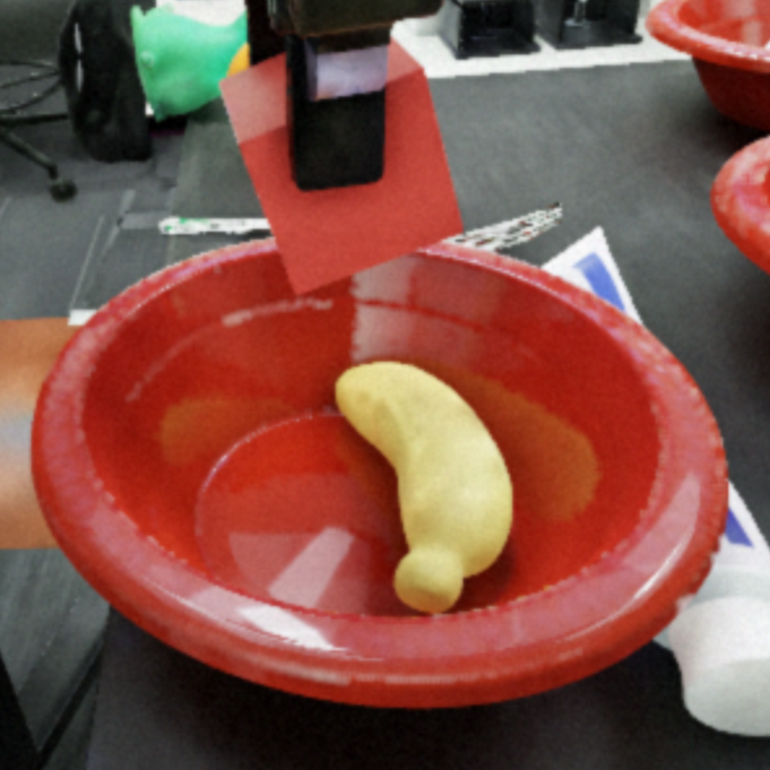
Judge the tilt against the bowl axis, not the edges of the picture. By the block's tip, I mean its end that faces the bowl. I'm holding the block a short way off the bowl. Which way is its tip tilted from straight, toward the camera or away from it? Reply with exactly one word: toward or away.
away
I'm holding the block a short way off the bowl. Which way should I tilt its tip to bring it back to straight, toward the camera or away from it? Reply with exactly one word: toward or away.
toward
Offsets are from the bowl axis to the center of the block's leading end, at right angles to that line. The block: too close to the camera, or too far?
Too far
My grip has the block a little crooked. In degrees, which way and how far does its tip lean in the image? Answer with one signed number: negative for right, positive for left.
-14.4°
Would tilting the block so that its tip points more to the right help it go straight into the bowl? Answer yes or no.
no
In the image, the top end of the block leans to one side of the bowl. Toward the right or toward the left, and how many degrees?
Toward the left, 14.4°
